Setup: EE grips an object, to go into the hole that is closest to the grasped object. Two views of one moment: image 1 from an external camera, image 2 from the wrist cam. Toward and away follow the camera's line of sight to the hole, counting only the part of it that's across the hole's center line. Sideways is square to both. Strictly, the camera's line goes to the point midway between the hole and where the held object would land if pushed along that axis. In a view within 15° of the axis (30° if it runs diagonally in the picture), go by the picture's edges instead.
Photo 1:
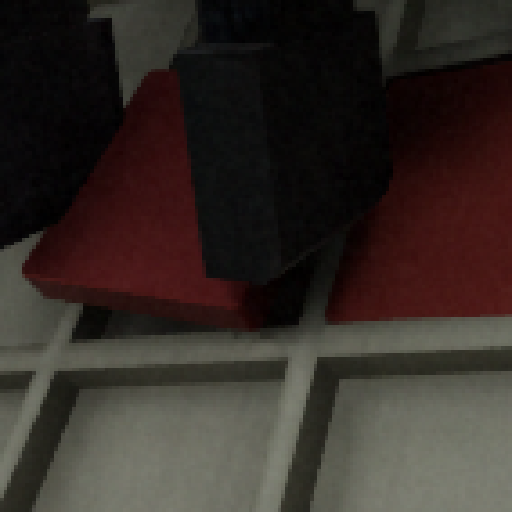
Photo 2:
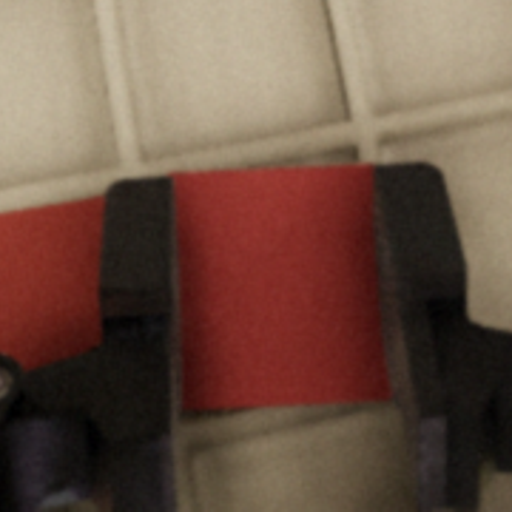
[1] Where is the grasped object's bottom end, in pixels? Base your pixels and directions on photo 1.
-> (205, 195)

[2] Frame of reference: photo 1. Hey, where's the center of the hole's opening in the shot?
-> (220, 208)

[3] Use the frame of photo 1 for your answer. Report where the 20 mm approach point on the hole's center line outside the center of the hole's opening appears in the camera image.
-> (90, 79)

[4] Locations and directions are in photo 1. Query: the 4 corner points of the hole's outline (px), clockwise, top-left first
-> (161, 120), (365, 79), (299, 326), (66, 343)

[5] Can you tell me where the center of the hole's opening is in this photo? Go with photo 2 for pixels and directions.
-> (273, 280)

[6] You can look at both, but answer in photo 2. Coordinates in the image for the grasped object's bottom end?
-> (277, 280)

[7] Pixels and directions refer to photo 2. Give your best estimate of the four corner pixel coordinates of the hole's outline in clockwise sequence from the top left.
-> (144, 186), (357, 143), (405, 375), (183, 426)

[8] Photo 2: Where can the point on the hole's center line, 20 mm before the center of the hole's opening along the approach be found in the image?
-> (300, 293)

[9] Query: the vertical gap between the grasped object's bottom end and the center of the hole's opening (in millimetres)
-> 2.4 mm

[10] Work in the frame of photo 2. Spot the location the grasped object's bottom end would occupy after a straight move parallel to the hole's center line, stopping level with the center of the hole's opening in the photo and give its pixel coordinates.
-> (274, 279)

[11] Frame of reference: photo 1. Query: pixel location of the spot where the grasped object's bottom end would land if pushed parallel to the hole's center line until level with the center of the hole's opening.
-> (219, 208)

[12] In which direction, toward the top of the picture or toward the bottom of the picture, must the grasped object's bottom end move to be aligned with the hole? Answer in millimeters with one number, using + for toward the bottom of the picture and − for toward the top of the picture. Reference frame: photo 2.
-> 0.1

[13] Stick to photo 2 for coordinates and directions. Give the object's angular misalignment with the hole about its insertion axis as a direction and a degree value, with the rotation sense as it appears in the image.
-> clockwise 8 deg

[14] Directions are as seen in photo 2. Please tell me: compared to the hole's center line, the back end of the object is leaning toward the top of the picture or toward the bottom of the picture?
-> Down

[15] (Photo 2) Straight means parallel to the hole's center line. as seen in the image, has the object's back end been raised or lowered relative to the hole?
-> it's been lowered.

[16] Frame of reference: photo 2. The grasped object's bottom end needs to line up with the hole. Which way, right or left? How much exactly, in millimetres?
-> 0.0 mm

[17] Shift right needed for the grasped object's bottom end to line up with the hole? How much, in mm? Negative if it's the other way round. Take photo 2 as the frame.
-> 0.0

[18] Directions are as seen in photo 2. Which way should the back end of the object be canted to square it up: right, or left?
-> It should be canted right.

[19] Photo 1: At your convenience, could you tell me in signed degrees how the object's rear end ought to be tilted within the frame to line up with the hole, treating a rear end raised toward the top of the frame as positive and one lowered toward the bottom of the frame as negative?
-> -6°

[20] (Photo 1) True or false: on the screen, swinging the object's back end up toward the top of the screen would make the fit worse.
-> True
